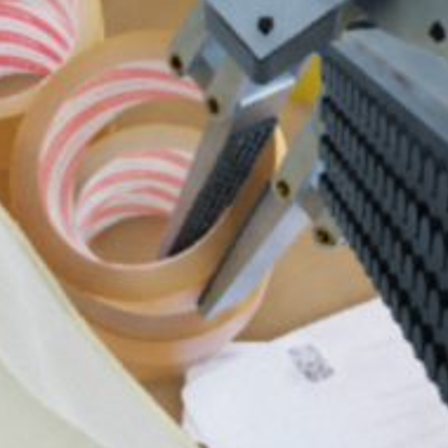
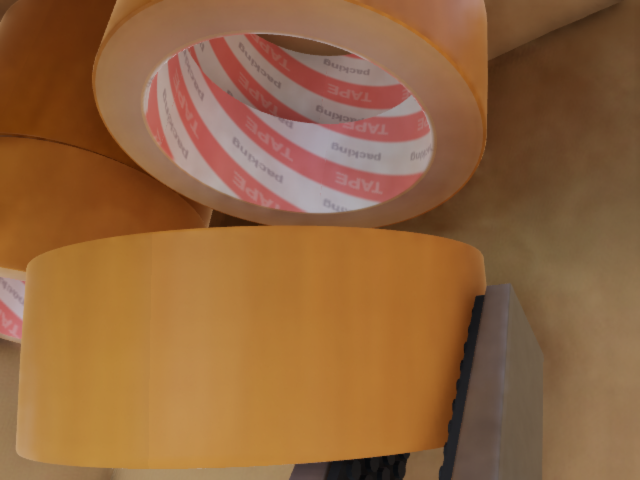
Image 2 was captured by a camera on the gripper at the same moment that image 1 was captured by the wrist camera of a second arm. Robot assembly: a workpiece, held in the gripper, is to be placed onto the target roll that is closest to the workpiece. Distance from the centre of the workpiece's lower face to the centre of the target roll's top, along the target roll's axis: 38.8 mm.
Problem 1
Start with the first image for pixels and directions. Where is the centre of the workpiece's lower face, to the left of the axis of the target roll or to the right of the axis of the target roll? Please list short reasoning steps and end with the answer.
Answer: Leading end at (162, 189), target roll at (158, 228)
Gap along the axis ≈ 38.8 mm
Pushed straight on, it lands at (161, 228)
Its miss has a component of 3.5 px to the right
Scale that way ≈ 2.33 px/mm
Offset = 3.5 / 2.33 = 1.5 mm
Answer: right
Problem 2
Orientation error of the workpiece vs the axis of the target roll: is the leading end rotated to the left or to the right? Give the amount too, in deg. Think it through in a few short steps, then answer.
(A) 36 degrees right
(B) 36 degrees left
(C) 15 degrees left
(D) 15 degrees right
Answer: Leading end at (162, 189)
30 mm back along its center line: (141, 168)
If it were straight, that would be at (162, 153)
The difference has a component of 20.9 px to the left
At about 2.74 px/mm, that's 20.9 / 2.74 = 7.6 mm
Its tail end leans asin(7.6 / 30) = 15° that way, so its leading end points to the right
Answer: D
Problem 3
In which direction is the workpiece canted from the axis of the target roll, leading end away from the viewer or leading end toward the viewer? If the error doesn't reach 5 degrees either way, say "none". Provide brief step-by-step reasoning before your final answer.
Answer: Leading end at (162, 189)
30 mm back along its center line: (141, 168)
If it were straight, that would be at (162, 153)
The difference has a component of 12.6 px toward the viewer
At about 2.48 px/mm, that's 12.6 / 2.48 = 5.1 mm
Its tail end leans asin(5.1 / 30) = 10° that way, so its leading end points away from the viewer
Answer: away
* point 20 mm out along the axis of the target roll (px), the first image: (158, 209)
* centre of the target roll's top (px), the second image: (288, 141)
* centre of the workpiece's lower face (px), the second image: (263, 272)
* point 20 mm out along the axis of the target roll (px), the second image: (276, 206)
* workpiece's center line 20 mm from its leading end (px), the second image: (265, 359)
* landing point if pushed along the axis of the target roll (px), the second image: (287, 138)
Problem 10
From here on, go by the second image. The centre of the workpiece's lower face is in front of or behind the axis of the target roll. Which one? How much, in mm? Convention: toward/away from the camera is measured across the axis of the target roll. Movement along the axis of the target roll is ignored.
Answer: 1.5 mm in front
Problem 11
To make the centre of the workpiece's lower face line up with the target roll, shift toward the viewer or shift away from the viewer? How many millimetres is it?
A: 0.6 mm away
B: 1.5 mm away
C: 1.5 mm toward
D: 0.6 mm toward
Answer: B
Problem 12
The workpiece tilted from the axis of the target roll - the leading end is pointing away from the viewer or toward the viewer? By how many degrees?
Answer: 14 degrees toward
